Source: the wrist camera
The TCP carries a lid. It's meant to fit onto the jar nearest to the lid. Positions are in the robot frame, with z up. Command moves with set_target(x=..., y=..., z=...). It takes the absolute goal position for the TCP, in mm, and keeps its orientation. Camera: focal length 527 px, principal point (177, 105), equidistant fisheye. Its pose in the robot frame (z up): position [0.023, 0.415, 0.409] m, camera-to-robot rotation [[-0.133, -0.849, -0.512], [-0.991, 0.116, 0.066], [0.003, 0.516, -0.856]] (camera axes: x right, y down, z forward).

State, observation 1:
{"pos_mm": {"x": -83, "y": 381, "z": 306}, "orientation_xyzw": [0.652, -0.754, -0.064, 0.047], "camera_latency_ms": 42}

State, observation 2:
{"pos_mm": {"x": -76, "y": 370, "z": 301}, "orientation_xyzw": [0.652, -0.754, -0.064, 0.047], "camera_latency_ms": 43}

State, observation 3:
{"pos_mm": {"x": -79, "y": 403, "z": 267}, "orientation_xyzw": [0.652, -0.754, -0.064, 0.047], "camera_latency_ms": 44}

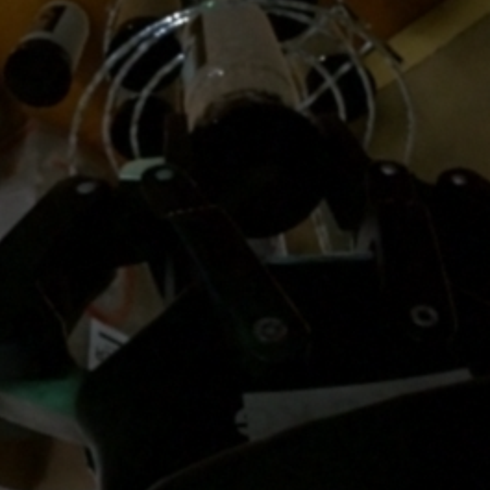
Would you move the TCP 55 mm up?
set_target(x=-79, y=403, z=322)
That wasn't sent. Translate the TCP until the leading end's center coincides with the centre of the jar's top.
set_target(x=-79, y=403, z=241)
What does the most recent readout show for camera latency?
44 ms
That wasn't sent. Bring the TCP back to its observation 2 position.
set_target(x=-76, y=370, z=301)
